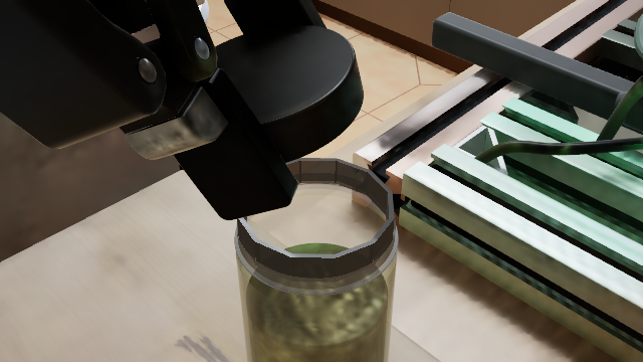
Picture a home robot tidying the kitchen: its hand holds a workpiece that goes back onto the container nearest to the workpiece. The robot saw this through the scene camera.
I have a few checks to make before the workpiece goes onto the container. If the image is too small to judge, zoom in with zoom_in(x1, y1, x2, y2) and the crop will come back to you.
zoom_in(70, 0, 420, 350)
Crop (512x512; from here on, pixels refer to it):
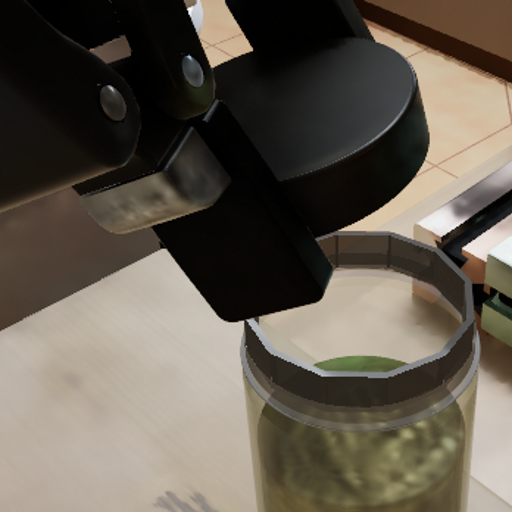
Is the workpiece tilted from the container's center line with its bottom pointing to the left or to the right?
right
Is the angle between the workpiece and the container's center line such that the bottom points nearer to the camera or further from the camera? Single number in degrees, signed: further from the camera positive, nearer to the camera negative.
0.2
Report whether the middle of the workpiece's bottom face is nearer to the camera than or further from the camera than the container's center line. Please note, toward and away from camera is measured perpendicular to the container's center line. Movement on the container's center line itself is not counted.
further
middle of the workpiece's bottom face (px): (296, 162)
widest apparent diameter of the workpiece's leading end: 273 px
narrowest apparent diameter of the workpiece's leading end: 144 px
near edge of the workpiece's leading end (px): (295, 245)
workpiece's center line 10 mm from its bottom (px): (282, 117)
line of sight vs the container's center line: 50.1 degrees
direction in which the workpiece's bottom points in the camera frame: [0.21, 0.76, 0.61]
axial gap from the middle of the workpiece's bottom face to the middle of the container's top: 23 mm
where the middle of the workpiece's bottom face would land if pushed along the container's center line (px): (301, 262)
